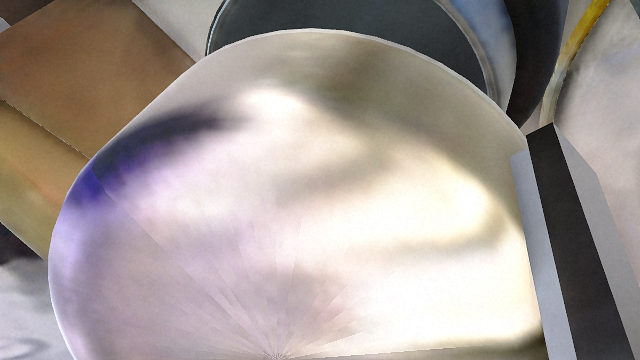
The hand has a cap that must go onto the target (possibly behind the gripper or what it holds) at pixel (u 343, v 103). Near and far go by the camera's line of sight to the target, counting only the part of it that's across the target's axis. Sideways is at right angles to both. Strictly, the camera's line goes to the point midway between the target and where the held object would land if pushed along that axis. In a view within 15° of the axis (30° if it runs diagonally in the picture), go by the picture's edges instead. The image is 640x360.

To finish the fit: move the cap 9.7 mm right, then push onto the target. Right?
Not yet. That move goes the wrong way. Swing the cap's rear end 5.3° away from the camera, pivoting on its leading end. Move the cap 9.7 mm left. Then push it straight on.
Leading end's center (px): [334, 237]
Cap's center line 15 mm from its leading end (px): [306, 297]
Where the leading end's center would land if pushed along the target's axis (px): [388, 127]
